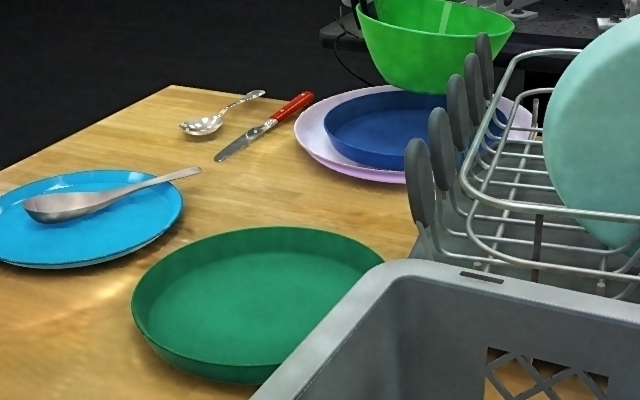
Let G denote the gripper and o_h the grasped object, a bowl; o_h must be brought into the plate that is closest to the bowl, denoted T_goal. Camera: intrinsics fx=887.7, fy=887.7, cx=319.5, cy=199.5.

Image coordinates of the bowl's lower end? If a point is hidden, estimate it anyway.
[425, 81]
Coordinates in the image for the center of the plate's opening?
[415, 120]
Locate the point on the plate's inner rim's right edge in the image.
[506, 120]
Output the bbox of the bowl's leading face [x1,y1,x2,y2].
[383, 69, 467, 95]
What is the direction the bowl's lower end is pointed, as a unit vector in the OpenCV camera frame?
[-0.09, 0.91, 0.41]
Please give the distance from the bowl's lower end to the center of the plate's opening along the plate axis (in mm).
30 mm
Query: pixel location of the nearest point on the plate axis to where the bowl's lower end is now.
[415, 92]
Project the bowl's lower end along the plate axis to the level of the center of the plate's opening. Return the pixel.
[424, 109]
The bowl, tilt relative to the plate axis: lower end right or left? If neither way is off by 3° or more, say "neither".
Left
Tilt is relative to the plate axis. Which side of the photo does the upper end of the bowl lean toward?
The right.
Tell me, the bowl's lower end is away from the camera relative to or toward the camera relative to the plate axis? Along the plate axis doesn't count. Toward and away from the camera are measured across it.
Away
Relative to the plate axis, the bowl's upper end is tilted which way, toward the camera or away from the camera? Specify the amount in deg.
Away, 2°
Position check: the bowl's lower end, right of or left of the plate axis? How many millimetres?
Right, 10 mm
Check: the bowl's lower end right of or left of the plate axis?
Right
